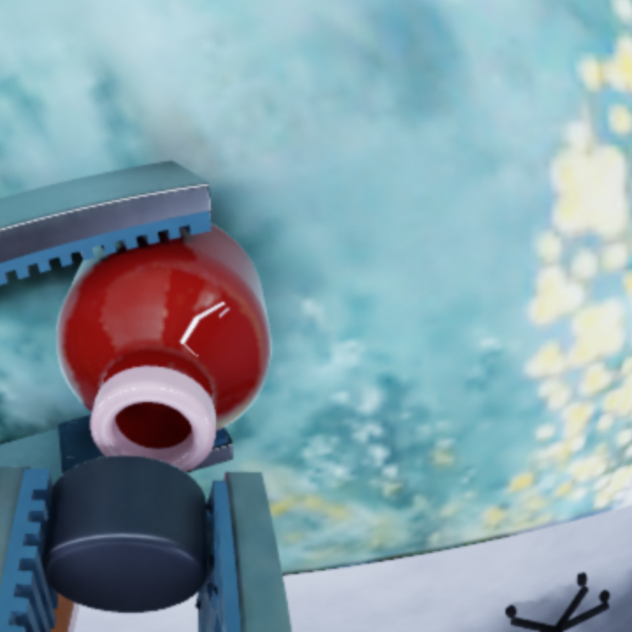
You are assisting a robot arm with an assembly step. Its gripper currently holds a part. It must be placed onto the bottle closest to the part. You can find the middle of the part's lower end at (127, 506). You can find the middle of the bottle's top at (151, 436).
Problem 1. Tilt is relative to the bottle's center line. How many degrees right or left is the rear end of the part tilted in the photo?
6° right.
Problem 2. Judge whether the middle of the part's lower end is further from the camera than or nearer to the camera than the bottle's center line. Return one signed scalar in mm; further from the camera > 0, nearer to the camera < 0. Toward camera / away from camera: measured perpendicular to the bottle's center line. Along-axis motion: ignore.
5.7
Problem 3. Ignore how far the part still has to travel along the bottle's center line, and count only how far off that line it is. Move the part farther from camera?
No
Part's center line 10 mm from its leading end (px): (124, 559)
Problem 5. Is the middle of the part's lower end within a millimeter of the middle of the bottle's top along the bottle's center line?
No
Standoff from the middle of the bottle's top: 11.2 mm
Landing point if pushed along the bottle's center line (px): (136, 457)
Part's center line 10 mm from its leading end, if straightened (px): (118, 557)
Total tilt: 6°
